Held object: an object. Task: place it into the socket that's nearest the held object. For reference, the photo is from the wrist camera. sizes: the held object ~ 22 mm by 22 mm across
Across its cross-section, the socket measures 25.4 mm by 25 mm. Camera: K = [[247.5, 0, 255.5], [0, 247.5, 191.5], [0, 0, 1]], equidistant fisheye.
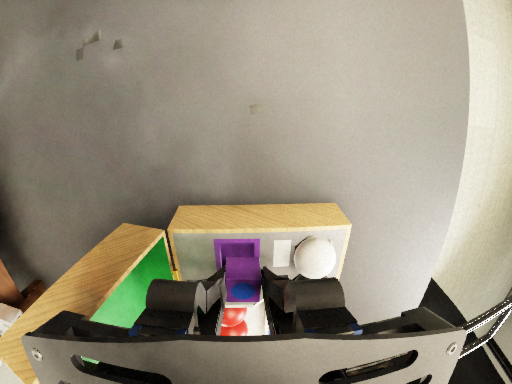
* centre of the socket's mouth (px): (237, 257)
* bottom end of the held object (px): (242, 268)
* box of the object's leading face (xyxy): [226, 256, 259, 280]
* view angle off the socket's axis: 38 degrees
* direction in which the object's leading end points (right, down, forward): [-0.05, -0.39, 0.92]
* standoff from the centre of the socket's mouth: 10 mm
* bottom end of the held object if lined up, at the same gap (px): (237, 265)
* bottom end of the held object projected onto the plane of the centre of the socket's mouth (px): (242, 260)
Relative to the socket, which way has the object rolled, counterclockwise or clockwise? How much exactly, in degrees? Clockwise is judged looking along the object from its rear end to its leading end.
clockwise, 1 degree
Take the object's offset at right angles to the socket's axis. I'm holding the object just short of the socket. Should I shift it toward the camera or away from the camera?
I should shift it toward the camera.
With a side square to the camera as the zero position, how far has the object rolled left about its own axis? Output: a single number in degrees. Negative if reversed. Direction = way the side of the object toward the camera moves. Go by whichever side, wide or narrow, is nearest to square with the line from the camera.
-1
